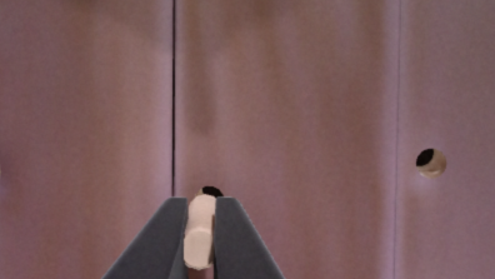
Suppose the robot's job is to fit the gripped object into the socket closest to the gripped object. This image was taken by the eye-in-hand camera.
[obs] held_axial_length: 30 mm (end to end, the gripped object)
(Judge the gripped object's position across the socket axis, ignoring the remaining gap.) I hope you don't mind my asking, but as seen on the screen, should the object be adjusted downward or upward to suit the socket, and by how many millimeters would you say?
Downward, 1 mm
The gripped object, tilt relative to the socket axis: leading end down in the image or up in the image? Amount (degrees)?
down, 4 degrees
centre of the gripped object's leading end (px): (205, 210)
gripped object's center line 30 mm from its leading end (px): (199, 249)
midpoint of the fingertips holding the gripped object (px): (202, 231)
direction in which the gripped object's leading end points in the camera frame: [-0.06, 0.00, 1.00]
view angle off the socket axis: 14 degrees
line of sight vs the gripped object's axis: 9 degrees
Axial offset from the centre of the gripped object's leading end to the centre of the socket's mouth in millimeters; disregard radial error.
Can't tell exactly when looking along the axis: roughly 0 to 13 mm. A look from the side would help.
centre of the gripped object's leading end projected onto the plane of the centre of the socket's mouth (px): (211, 197)
